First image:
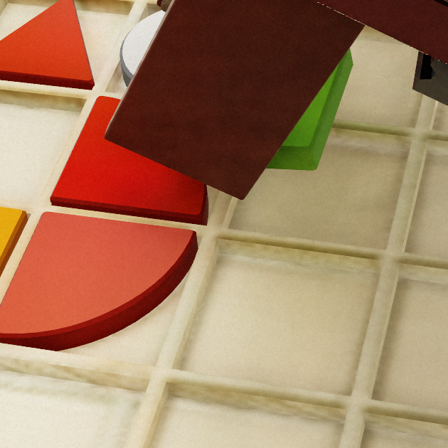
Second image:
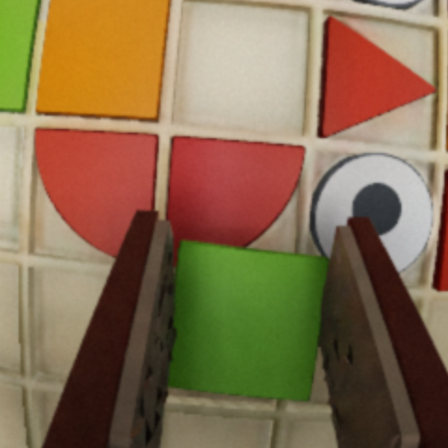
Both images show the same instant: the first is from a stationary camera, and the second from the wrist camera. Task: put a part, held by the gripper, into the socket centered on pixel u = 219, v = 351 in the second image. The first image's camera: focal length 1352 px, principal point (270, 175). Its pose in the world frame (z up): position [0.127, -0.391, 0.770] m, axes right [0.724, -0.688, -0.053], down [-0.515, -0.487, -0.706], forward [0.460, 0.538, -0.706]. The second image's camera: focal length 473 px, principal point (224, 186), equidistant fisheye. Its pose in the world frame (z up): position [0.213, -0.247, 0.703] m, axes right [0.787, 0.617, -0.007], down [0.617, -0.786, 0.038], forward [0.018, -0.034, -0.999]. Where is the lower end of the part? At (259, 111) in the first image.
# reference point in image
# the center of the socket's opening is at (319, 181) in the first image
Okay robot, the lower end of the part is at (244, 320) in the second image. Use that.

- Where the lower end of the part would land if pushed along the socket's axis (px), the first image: (262, 157)
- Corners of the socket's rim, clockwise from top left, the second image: (159, 282), (290, 293), (275, 411), (153, 401)
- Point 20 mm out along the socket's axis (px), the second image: (217, 395)

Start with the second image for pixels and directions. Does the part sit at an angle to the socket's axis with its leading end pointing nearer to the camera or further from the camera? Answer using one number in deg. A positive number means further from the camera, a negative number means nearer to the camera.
8

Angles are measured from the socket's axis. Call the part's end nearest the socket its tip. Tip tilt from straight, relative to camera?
8° away from the camera.
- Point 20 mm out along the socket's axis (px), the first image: (316, 90)

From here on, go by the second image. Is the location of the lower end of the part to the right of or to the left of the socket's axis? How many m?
Right, 0.0050 m

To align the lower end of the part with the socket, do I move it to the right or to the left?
Left

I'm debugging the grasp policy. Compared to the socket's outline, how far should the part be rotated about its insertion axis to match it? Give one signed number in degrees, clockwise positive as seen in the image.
-2°

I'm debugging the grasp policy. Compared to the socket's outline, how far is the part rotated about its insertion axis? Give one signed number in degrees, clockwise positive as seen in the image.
2°
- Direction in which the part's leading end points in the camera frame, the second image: [-0.01, 0.11, 0.99]
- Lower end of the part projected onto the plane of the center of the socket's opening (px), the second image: (243, 304)
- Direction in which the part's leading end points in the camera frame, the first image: [0.20, 0.72, 0.67]

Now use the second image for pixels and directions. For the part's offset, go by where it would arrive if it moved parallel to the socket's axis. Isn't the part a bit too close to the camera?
Yes

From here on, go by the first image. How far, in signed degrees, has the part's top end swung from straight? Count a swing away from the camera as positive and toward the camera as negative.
+2°

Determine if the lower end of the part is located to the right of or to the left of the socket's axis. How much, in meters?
Left, 0.0093 m

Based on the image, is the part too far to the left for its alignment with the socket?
Yes
